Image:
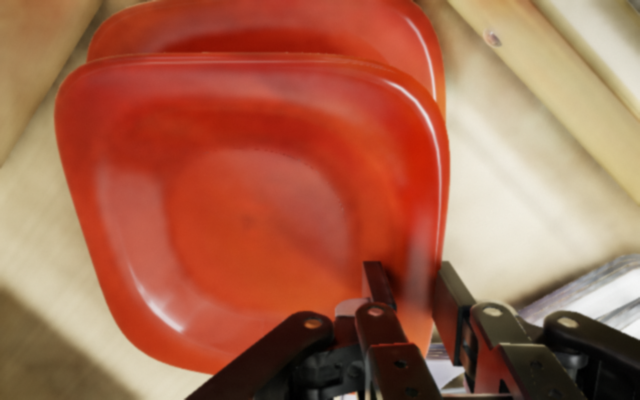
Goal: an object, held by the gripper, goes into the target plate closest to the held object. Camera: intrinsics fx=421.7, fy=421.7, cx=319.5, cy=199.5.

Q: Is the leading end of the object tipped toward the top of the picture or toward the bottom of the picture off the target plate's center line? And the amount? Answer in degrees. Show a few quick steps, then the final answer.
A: Leading end at (257, 234)
10 mm back along its center line: (249, 247)
If it were straight, that would be at (249, 244)
The difference has a component of 2.8 px toward the bottom of the picture
At about 2.24 px/mm, that's 2.8 / 2.24 = 1.2 mm
Its tail end leans asin(1.2 / 10) = 7° that way, so its leading end points toward the top of the picture
Answer: 7° up
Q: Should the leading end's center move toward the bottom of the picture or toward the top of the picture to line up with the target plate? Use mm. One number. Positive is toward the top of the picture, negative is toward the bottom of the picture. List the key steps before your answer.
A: Leading end at (257, 234), target plate at (260, 185)
Gap along the axis ≈ 14.2 mm
Pushed straight in, it lands at (266, 222)
Its miss has a component of 36.7 px toward the bottom of the picture
Scale that way ≈ 2.08 px/mm
Offset = 36.7 / 2.08 = 17.6 mm
Answer: +17.6
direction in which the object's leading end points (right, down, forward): [0.20, -0.44, 0.87]
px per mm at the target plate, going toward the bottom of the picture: 2.1
